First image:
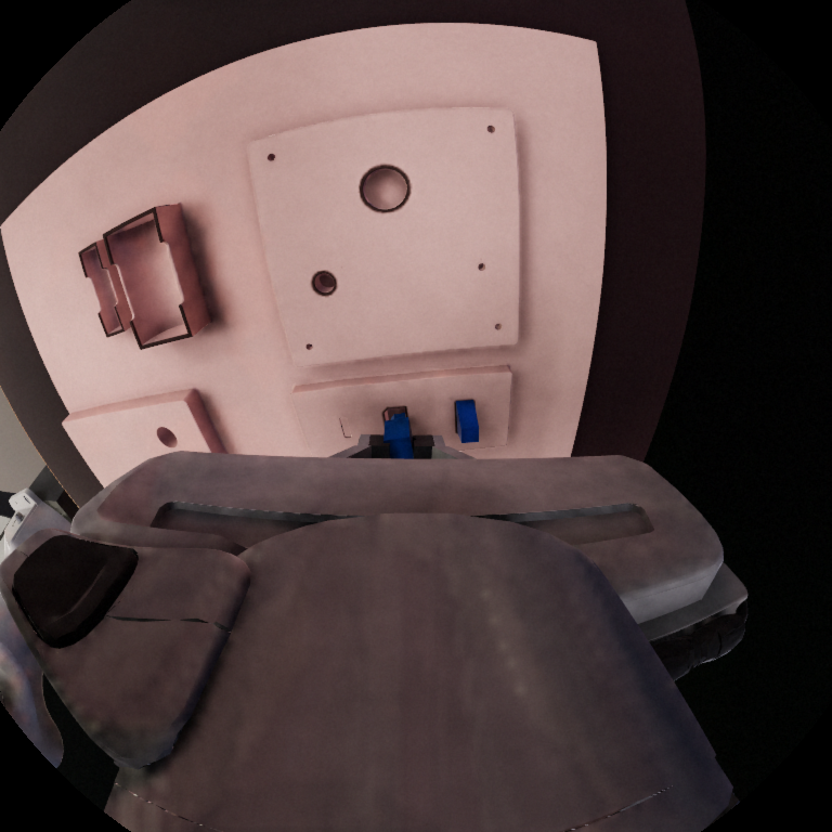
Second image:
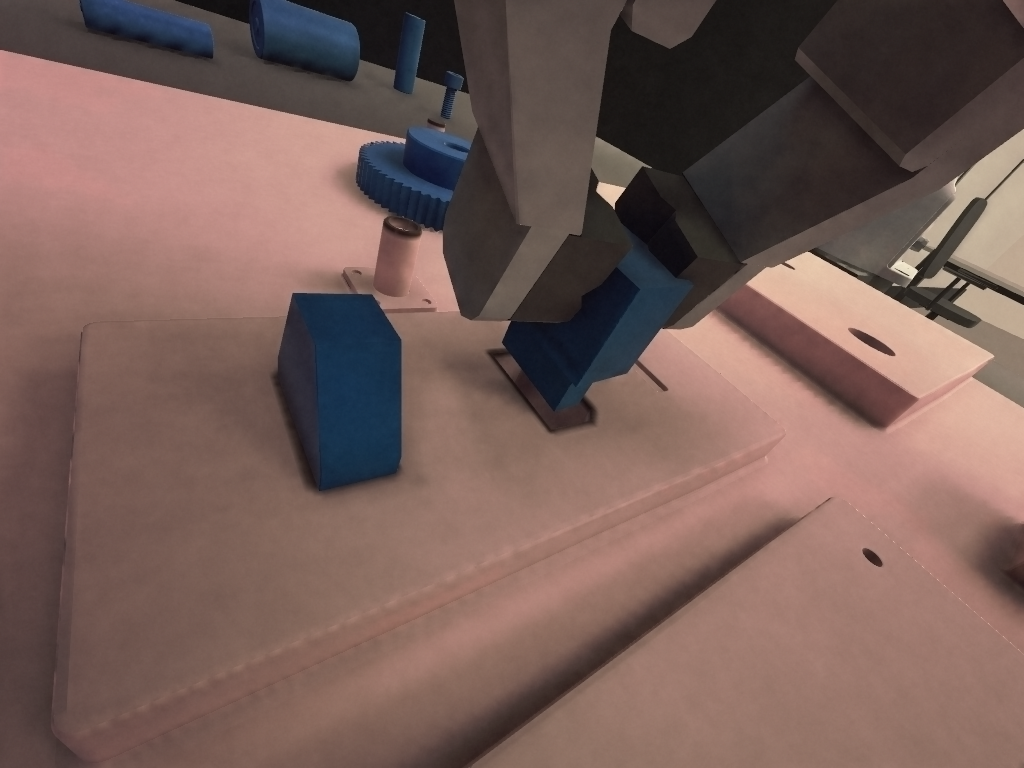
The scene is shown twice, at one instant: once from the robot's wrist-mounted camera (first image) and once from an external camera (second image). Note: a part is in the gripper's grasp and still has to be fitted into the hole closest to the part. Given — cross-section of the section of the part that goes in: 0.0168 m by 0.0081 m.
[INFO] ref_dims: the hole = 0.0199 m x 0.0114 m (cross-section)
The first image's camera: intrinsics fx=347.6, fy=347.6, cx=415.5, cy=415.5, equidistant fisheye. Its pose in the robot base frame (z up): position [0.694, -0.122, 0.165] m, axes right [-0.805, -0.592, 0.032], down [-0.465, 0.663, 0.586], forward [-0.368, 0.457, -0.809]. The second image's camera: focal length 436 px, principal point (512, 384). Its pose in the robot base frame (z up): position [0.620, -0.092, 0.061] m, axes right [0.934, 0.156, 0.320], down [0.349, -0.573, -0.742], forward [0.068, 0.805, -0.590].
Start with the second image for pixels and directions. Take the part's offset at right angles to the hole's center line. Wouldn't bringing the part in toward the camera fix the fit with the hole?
No
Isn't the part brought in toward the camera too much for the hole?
Yes
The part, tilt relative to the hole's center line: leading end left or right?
left
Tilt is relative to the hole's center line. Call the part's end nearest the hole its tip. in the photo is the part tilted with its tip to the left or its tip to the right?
left
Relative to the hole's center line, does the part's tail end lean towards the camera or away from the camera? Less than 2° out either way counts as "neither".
towards
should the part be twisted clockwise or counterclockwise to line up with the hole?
clockwise
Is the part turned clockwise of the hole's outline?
No.
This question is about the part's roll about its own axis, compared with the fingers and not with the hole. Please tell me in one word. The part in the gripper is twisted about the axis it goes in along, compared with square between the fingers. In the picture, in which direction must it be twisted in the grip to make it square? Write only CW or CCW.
CW
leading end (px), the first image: (400, 427)
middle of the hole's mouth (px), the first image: (396, 423)
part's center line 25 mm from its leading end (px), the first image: (401, 455)
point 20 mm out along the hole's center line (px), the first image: (396, 447)
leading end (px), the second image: (543, 371)
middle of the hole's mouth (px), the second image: (544, 384)
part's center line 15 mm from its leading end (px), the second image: (581, 303)
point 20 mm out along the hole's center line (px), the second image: (591, 290)
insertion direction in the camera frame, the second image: [-0.32, 0.74, 0.59]
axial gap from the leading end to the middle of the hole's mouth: 4 mm
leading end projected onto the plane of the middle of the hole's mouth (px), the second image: (535, 386)
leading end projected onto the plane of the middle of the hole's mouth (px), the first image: (400, 422)
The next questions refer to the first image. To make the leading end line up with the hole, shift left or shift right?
left
